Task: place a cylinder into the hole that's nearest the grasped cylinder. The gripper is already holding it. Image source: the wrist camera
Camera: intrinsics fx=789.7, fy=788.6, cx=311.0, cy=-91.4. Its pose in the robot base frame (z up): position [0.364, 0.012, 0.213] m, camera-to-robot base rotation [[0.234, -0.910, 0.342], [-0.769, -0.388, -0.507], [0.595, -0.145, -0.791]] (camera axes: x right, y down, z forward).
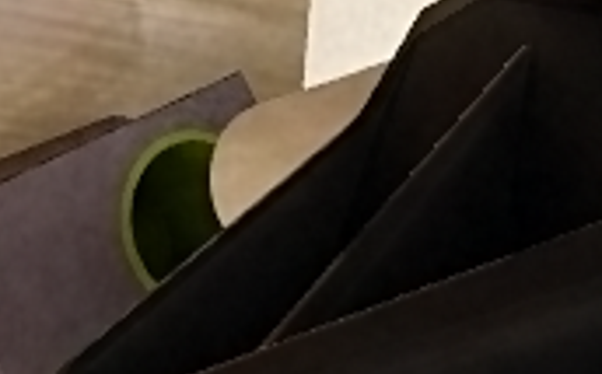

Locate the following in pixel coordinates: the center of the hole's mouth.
(201, 217)
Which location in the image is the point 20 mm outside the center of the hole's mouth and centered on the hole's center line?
(257, 194)
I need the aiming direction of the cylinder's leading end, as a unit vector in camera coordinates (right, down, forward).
[-0.55, 0.36, 0.75]
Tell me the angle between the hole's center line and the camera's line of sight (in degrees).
35.3°
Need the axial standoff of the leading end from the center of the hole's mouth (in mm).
22.4 mm
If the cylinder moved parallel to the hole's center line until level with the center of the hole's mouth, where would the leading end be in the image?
(212, 204)
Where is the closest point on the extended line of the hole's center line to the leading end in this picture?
(264, 191)
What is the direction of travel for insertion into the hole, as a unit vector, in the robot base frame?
[-0.36, 0.00, -0.93]
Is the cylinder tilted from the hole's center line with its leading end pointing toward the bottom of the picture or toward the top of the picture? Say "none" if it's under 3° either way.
Up
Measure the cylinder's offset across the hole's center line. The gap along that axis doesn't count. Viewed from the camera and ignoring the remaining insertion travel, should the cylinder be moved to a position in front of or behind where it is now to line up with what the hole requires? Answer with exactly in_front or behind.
in_front
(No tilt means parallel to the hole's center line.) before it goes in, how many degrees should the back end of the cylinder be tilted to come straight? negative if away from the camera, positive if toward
-9.8°
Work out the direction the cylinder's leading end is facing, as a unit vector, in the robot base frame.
[-0.20, -0.10, -0.98]
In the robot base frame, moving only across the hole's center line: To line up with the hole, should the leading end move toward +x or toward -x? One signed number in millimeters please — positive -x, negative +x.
3.0
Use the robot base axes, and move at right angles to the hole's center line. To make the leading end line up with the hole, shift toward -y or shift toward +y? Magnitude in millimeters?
+y, 2.6 mm
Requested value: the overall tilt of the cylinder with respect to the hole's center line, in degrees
11.4°
